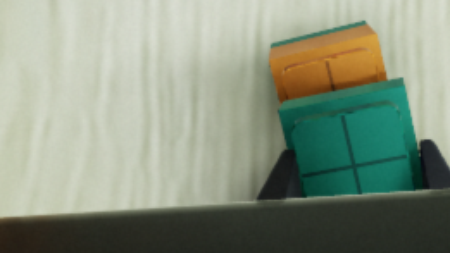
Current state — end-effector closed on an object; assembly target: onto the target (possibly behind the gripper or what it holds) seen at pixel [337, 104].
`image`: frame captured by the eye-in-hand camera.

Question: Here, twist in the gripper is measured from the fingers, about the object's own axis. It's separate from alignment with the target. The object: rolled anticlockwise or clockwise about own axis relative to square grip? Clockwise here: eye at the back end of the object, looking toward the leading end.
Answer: anticlockwise

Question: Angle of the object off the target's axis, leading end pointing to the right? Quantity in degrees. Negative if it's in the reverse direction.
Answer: 7

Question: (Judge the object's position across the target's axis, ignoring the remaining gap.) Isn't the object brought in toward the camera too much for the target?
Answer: No

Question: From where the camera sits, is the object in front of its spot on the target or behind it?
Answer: behind

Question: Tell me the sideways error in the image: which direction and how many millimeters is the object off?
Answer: Right, 1.1 mm

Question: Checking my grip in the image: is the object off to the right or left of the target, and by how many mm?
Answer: Right, 1.1 mm
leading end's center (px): (355, 147)
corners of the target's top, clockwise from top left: (278, 70), (373, 47), (393, 137), (302, 160)
